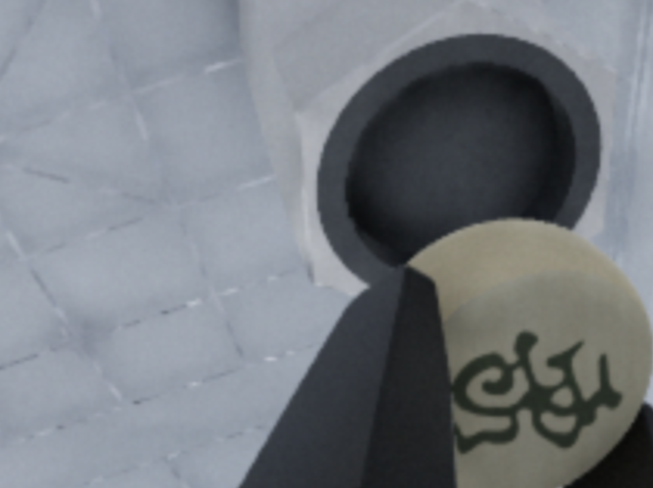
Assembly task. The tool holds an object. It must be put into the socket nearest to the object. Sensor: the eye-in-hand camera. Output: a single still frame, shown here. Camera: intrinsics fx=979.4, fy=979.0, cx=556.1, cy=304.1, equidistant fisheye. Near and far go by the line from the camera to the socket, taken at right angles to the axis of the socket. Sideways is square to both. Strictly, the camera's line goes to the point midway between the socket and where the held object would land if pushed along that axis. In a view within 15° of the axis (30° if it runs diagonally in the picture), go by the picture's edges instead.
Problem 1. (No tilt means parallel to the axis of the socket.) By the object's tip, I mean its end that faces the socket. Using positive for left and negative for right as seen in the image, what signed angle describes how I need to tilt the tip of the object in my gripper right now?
-3.9°
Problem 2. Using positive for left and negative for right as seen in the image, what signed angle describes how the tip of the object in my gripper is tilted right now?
3.9°
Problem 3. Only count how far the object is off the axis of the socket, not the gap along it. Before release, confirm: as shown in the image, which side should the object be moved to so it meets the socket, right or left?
Right
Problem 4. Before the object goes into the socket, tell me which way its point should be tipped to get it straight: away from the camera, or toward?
Toward
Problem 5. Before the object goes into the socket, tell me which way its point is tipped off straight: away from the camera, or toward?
Away
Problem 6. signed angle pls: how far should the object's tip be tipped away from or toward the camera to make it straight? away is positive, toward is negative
-2.3°
